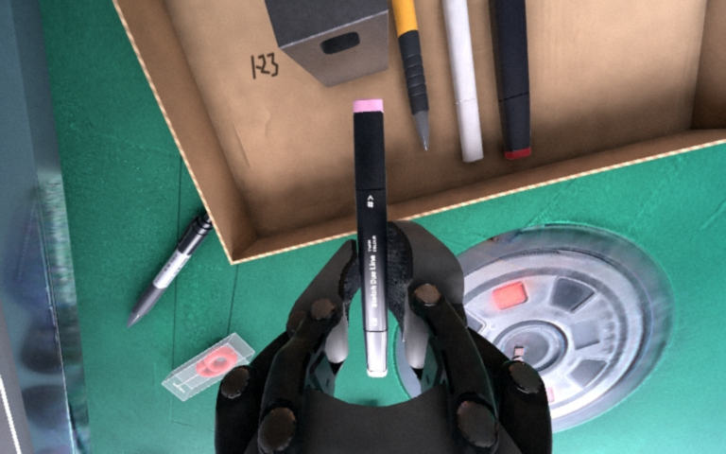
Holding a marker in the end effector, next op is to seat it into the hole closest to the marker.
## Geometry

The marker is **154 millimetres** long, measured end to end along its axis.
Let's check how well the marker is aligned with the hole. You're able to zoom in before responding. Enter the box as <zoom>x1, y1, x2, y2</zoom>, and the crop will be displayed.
<zoom>230, 0, 500, 270</zoom>
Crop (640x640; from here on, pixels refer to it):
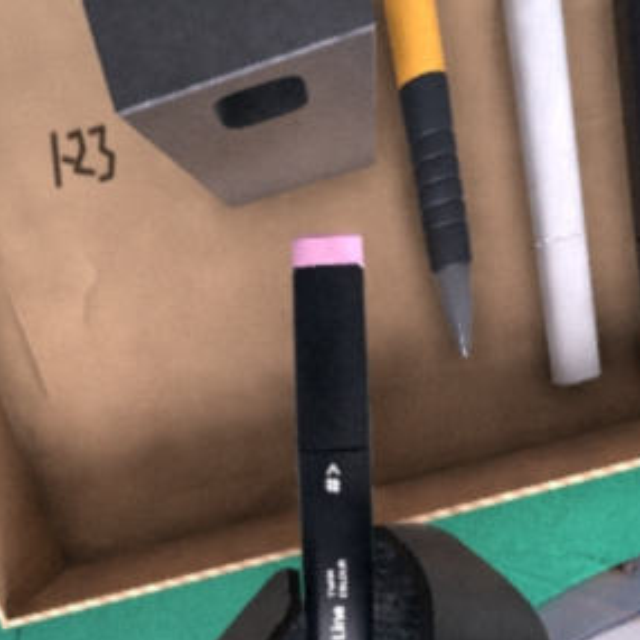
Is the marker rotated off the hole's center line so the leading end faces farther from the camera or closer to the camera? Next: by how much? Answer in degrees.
closer, 1 deg
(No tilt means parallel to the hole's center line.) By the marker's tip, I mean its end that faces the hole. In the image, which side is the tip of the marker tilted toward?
Right
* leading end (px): [327, 237]
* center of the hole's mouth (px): [262, 104]
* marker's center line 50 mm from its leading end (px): [336, 504]
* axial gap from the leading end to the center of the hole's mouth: 22.2 mm
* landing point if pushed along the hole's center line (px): [296, 94]
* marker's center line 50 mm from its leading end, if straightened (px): [383, 499]
